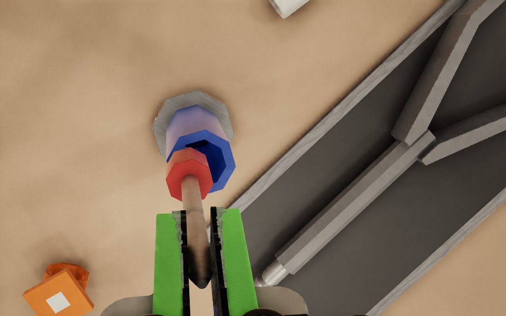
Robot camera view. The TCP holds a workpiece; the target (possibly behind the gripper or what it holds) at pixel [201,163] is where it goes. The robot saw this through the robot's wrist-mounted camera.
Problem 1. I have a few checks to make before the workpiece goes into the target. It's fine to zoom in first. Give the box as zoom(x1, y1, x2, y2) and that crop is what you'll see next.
zoom(120, 100, 270, 250)
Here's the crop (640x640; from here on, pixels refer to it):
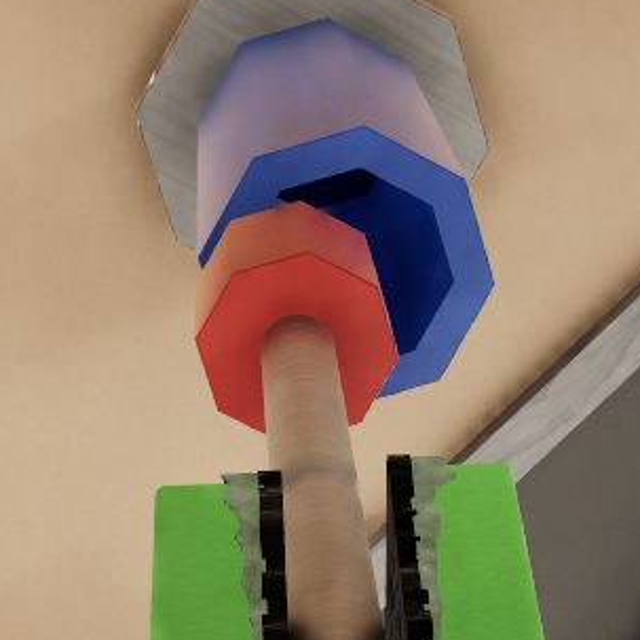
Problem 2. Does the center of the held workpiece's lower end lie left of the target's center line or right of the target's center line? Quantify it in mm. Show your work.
Leading end at (290, 290), target at (348, 271)
Gap along the axis ≈ 10.6 mm
Pushed straight in, it lands at (286, 265)
Its miss has a component of 61.0 px left
Scale that way ≈ 9.29 px/mm
Offset = 61.0 / 9.29 = 6.6 mm
=> 6.6 mm left
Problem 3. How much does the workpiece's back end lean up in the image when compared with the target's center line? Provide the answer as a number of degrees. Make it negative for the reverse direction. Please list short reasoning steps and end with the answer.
Leading end at (290, 290)
50 mm back along its center line: (310, 451)
If it were straight, that would be at (312, 446)
The difference has a component of 4.6 px down in the image
At about 11.39 px/mm, that's 4.6 / 11.39 = 0.4 mm
Its back end leans asin(0.4 / 50) = 0° that way
=> 0
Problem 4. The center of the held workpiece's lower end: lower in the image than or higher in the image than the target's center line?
Higher
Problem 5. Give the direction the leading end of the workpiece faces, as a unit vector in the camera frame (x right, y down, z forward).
[-0.14, -0.25, 0.96]
